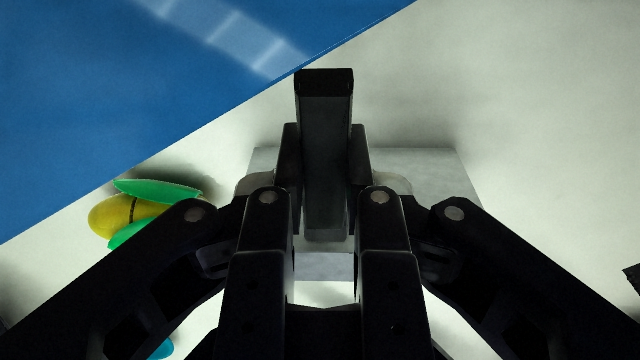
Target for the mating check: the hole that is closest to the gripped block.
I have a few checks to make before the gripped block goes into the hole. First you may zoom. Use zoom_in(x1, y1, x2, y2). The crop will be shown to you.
zoom_in(210, 20, 510, 320)
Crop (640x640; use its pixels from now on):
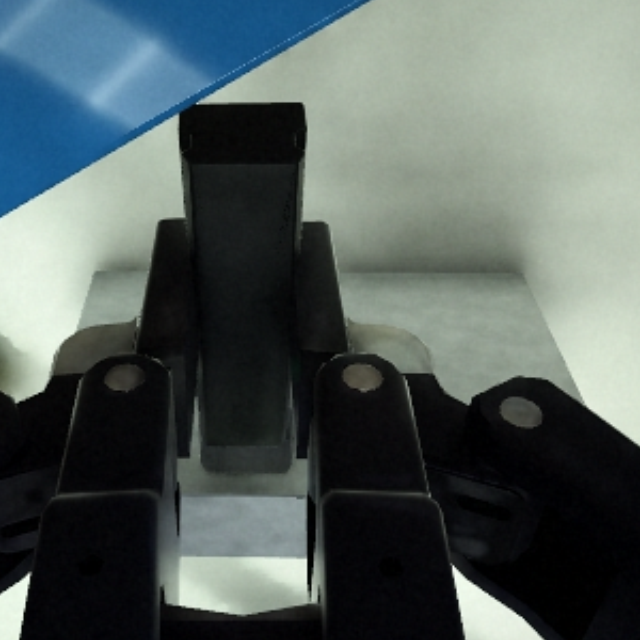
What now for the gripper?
Swing the gripped block's rear end 11° away from the viewer, pivoting on its leading end. Move the gripped block 6 mm away from the viewer. Then slide it straight in.
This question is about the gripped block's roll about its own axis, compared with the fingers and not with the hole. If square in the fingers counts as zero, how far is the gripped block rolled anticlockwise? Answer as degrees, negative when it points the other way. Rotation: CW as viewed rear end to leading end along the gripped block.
0
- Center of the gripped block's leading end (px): (242, 412)
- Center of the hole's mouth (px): (245, 438)
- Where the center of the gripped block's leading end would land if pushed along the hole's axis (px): (242, 457)
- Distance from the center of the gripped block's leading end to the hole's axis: 6 mm
